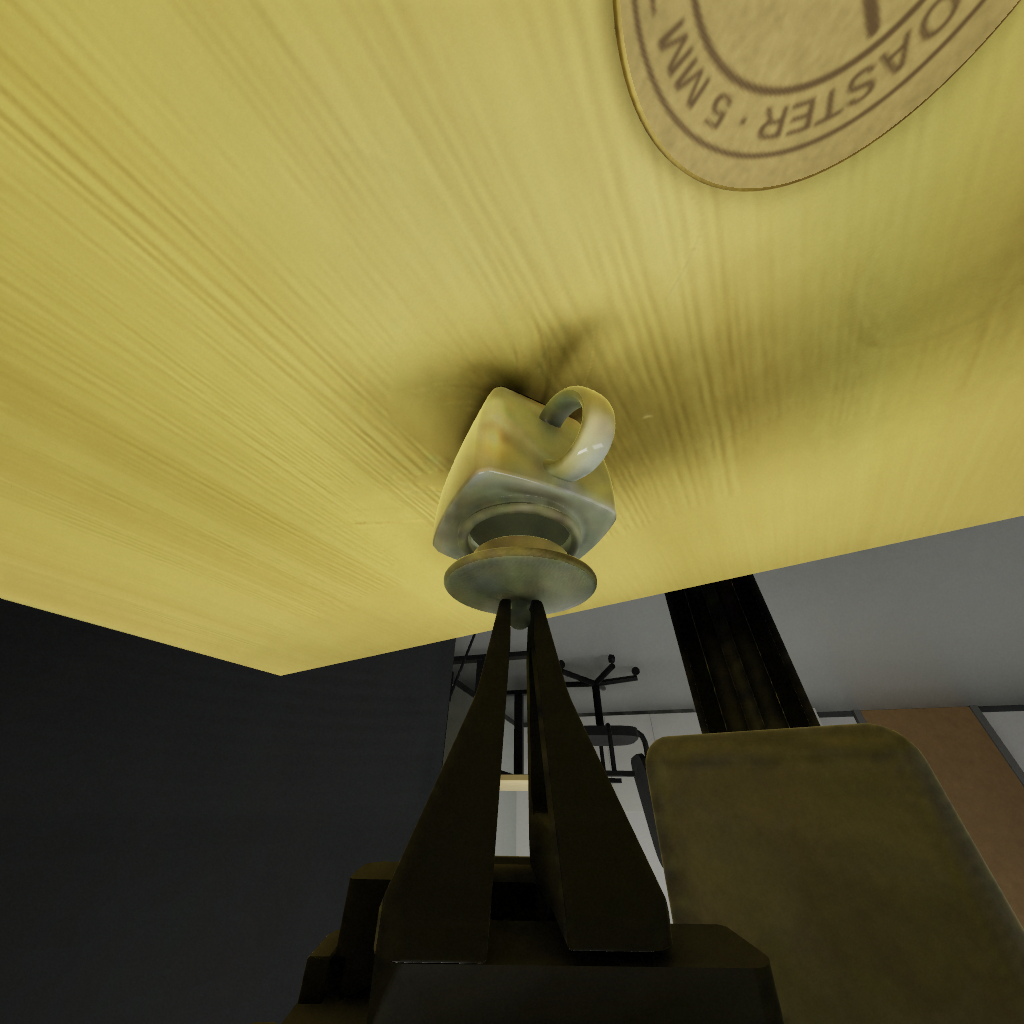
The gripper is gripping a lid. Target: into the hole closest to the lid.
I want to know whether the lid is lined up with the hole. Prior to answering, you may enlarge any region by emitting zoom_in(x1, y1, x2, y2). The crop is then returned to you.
zoom_in(370, 420, 590, 640)
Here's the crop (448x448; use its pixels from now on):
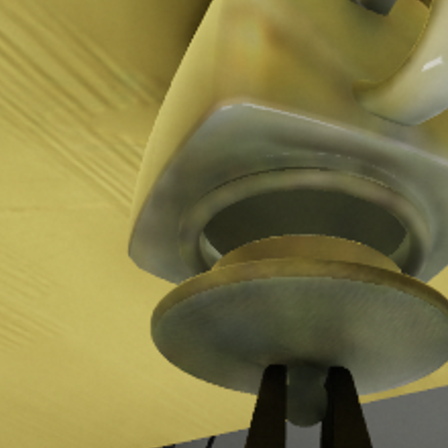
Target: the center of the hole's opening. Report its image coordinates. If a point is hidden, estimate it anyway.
(303, 258)
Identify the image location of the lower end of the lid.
(305, 283)
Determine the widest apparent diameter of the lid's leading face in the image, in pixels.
195
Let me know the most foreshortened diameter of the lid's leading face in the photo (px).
91
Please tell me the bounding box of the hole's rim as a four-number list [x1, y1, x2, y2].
[196, 191, 411, 311]
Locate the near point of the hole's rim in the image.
(303, 190)
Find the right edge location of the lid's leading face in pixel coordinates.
(403, 284)
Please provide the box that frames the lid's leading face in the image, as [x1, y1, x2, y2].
[208, 233, 404, 324]
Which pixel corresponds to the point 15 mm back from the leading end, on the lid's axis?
(305, 359)
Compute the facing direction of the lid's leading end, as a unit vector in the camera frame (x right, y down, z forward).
[0.02, -0.82, 0.57]
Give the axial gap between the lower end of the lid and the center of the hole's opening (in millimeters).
5
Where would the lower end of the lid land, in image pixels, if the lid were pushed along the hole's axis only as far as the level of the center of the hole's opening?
(306, 263)
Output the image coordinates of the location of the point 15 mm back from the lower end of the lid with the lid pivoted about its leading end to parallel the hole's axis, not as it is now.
(305, 356)
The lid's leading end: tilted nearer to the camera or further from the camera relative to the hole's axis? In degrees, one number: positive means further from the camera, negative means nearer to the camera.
-4
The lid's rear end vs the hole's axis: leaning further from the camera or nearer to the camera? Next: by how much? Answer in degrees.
4° further
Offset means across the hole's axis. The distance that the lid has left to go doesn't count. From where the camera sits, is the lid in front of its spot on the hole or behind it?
behind
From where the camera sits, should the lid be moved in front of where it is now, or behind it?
in front
